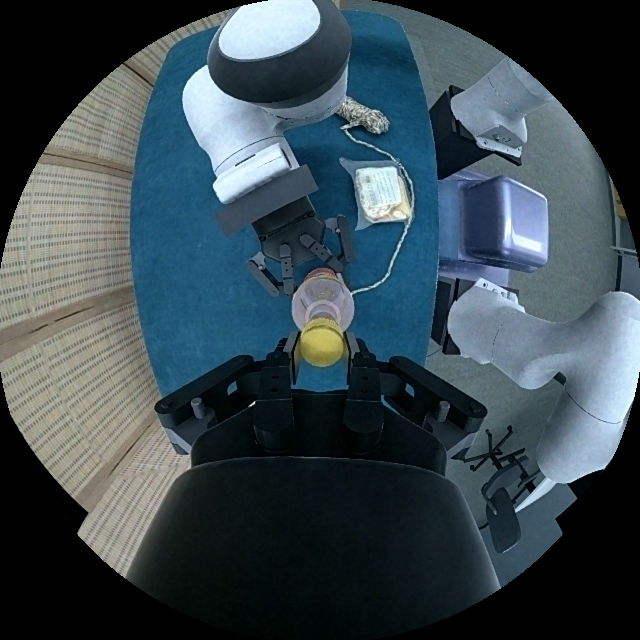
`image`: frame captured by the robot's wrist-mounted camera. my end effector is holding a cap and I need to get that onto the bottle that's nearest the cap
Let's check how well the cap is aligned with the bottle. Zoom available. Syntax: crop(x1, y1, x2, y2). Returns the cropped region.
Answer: crop(290, 270, 390, 370)
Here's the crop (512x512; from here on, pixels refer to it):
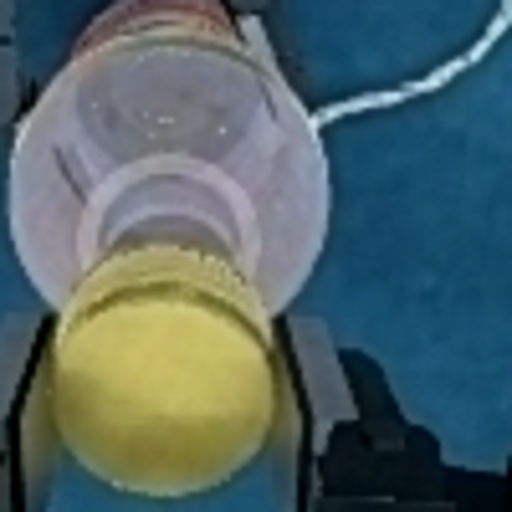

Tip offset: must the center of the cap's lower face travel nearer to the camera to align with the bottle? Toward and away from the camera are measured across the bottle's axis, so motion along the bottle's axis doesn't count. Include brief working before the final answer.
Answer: Leading end at [164, 340], bottle at [169, 279]
Gap along the axis ≈ 21.5 mm
Pushed straight on, it lands at [165, 292]
Its miss has a component of 13.3 px further from the camera
Scale that way ≈ 5.86 px/mm
Offset = 13.3 / 5.86 = 2.3 mm
Answer: yes

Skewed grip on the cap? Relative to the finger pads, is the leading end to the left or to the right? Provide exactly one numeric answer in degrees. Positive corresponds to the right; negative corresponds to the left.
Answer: 0

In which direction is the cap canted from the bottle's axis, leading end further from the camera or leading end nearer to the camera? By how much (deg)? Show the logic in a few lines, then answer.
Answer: Leading end at [164, 340]
20 mm back along its center line: [163, 397]
If it were straight, that would be at [162, 397]
The difference has a component of 0.3 px further from the camera
At about 7.11 px/mm, that's 0.3 / 7.11 = 0.0 mm
Its tail end leans asin(0.0 / 20) = 0° that way
Answer: 0°

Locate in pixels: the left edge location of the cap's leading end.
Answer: [58, 337]

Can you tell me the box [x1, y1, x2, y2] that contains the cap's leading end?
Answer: [59, 239, 269, 435]

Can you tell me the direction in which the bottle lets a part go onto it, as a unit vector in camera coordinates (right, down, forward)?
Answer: [0.02, -0.29, 0.96]
